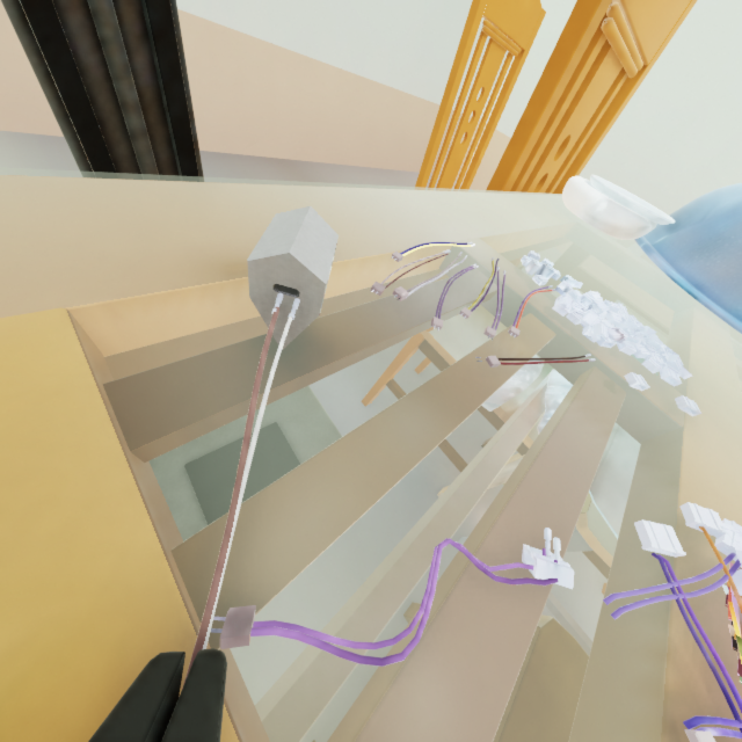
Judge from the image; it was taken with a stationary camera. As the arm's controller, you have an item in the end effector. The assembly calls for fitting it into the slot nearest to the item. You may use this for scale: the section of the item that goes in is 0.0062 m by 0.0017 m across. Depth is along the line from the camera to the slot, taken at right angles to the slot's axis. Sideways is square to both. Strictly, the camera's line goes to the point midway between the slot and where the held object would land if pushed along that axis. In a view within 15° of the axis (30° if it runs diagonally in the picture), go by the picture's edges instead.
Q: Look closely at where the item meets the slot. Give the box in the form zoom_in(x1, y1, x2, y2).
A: zoom_in(210, 260, 360, 410)
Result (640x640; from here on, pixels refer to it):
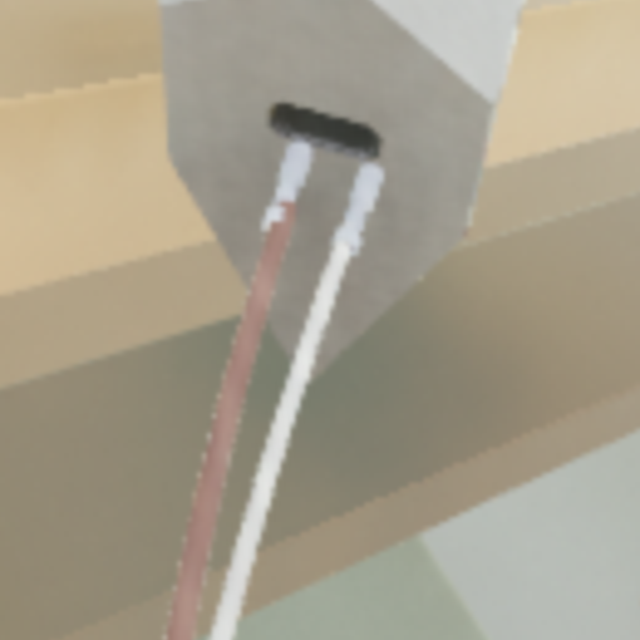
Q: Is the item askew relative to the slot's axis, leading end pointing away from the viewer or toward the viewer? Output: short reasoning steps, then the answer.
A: If it were straight, the item would be seen about 40° from end-on
It's seen about 46° from end-on
Its rear end leans 46 - 40 = 6° away from the viewer, so its leading end points toward the viewer
Answer: Toward
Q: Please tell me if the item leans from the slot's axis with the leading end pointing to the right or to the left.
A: Left
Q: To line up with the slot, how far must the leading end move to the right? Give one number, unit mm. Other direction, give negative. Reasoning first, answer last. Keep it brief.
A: Leading end at [337, 156], slot at [325, 132]
Gap along the axis ≈ 2.8 mm
Pushed straight in, it lands at [347, 131]
Its miss has a component of 20.4 px to the right
Scale that way ≈ 15.73 px/mm
Offset = 20.4 / 15.73 = 1.3 mm
Answer: -1.3
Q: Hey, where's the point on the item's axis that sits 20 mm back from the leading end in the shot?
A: [268, 401]
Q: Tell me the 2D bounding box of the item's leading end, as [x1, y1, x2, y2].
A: [290, 138, 384, 175]
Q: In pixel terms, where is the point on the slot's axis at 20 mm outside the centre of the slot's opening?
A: [242, 340]
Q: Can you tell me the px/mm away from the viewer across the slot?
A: 11.3
